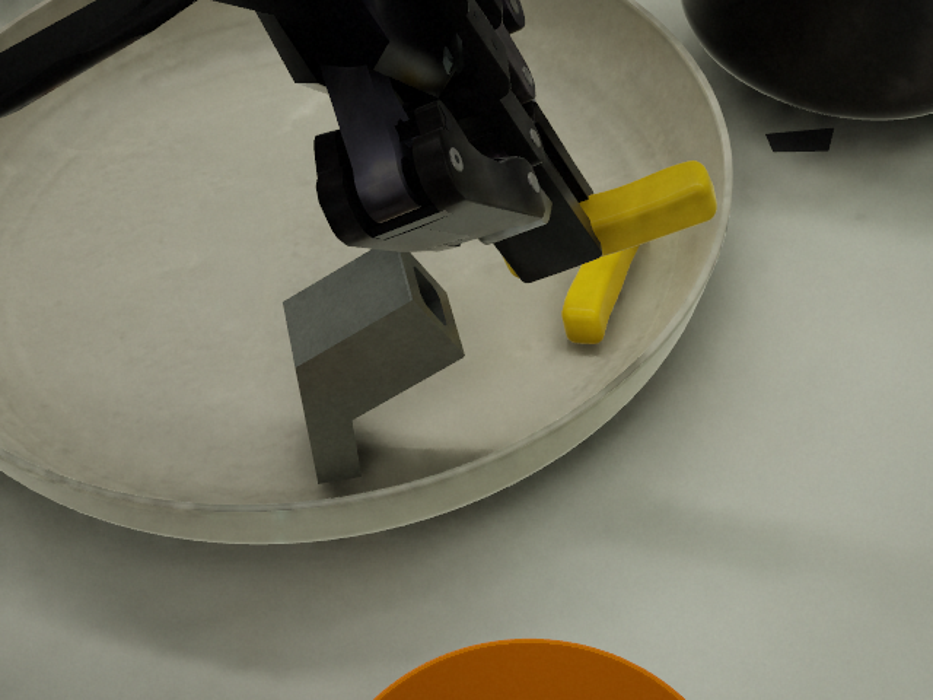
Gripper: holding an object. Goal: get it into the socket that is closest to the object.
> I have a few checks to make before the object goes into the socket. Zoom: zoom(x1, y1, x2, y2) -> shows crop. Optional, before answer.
zoom(410, 50, 770, 410)
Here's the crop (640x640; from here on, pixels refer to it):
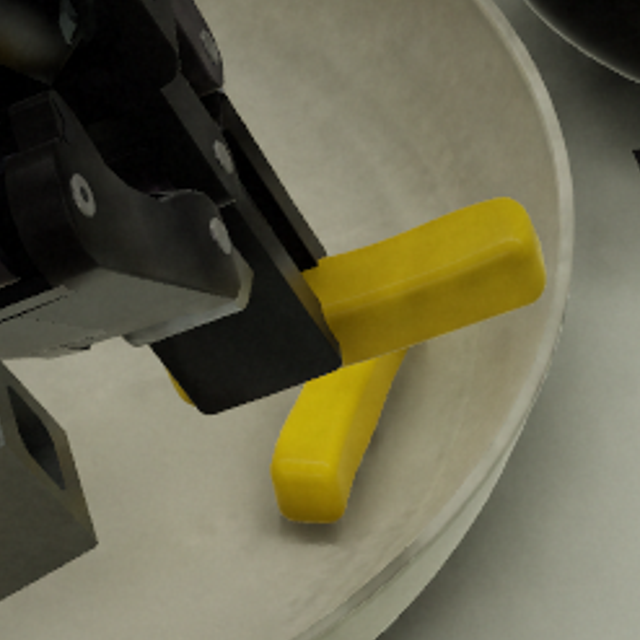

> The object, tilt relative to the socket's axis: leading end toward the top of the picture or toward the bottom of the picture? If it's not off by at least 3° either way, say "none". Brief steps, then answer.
Leading end at (167, 362)
50 mm back along its center line: (510, 252)
If it were straight, that would be at (481, 180)
The difference has a component of 76.4 px toward the bottom of the picture
At about 7.39 px/mm, that's 76.4 / 7.39 = 10.3 mm
Its rear end leans asin(10.3 / 50) = 12° that way, so its leading end points toward the top of the picture
Answer: Up

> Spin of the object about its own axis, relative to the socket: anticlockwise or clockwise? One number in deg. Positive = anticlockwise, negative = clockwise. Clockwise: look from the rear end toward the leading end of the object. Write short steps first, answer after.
Across its leading end, its midline runs from (165, 332) to (169, 392)
Matched to the socket, that would run from (165, 331) to (169, 392)
So it's rolled about 0°
Answer: 0

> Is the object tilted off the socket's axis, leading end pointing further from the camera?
Yes

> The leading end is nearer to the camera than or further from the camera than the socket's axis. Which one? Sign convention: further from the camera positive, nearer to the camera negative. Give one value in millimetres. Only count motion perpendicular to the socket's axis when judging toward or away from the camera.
-0.6

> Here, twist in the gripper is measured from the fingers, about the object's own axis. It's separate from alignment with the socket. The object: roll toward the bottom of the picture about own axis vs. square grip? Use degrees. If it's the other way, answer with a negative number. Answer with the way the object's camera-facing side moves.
-1
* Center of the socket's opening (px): (36, 438)
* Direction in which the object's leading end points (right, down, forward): [-0.92, 0.28, 0.28]
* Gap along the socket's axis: 21.9 mm
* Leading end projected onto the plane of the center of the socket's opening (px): (35, 438)
